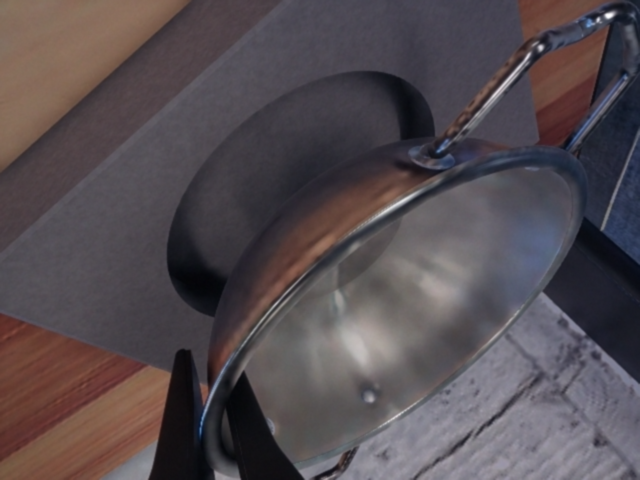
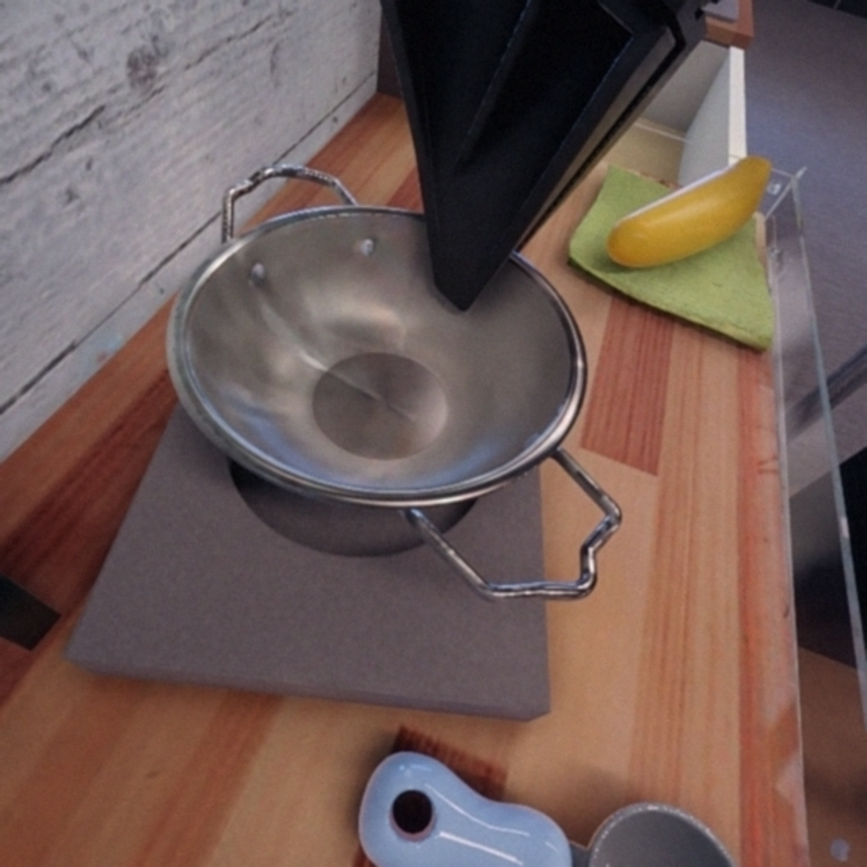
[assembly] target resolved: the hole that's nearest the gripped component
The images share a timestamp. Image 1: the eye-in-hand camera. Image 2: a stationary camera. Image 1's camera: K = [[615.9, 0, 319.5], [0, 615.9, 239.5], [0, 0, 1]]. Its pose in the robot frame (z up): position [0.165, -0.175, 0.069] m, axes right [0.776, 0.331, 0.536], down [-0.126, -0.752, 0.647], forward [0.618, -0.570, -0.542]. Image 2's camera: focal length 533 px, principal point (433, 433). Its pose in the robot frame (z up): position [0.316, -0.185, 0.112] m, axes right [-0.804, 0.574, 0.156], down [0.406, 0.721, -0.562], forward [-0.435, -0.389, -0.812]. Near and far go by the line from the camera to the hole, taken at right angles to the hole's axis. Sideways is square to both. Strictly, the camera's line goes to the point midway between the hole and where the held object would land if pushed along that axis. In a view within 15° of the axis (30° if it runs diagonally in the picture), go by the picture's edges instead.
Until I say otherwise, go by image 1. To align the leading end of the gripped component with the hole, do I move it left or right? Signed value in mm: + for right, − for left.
0.4
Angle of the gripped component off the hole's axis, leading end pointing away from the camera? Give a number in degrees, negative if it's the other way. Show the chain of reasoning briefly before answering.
If it were straight, the gripped component would be seen about 58° from end-on
It's seen about 59° from end-on
Its rear end leans 59 - 58 = 1° farther from the camera, so its leading end points closer to the camera
Final answer: -1
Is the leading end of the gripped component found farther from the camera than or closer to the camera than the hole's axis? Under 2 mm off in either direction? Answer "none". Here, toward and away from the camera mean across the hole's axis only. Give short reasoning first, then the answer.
Image 1: leading end at (338, 242), hole at (312, 210)
Image 2: leading end at (380, 403), hole at (364, 431)
Let g be the gap along the axis, d the offset away from image 1's camera, and s the offset to the right in image 1
s ≈ -0.4 mm
In image 1 it looks 9.7 mm out along the axis: 0.82 g + 0.58 d = 9.7
In image 2 it looks 3.9 mm across the axis (right is positive): -0.99 d - 0.1 s = 3.9
Solving: g = 14.6 mm, d = -3.9 mm
Final answer: Closer
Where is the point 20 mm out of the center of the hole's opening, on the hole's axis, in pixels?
(357, 262)
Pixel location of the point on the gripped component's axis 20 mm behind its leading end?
(387, 302)
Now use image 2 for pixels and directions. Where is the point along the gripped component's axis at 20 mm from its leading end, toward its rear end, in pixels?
(386, 354)
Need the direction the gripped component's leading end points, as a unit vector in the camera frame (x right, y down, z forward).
[-0.15, 0.58, 0.80]
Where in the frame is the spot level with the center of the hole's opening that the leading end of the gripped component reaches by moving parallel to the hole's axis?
(377, 433)
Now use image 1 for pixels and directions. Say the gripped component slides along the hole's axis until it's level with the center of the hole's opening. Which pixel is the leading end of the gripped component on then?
(305, 204)
